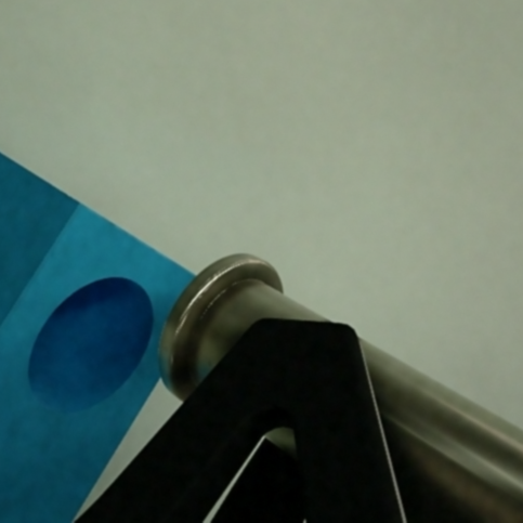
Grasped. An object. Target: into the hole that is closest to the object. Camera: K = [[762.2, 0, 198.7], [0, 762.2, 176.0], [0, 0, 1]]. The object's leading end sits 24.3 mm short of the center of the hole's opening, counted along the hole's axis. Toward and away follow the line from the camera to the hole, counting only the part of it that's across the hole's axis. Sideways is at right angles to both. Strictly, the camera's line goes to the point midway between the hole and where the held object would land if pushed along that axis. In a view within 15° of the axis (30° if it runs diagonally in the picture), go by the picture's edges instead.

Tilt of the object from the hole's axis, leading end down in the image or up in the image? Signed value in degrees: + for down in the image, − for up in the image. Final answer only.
0.9
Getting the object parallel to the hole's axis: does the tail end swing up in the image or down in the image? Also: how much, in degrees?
Down, 0.9 degrees
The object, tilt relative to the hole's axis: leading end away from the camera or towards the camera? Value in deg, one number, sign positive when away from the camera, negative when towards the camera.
0.0
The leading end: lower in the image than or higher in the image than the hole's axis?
Higher
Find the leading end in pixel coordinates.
(217, 325)
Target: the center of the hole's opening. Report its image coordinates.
(94, 345)
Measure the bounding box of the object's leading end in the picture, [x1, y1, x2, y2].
[155, 251, 271, 397]
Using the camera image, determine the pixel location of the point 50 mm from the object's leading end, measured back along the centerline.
(504, 511)
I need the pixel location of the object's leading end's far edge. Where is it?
(249, 354)
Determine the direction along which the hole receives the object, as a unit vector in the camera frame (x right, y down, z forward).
[-0.66, -0.33, 0.67]
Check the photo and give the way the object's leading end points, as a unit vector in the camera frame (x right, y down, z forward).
[-0.67, -0.32, 0.67]
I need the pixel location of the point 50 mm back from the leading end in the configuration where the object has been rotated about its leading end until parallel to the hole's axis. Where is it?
(500, 517)
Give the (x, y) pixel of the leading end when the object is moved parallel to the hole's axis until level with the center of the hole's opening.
(128, 265)
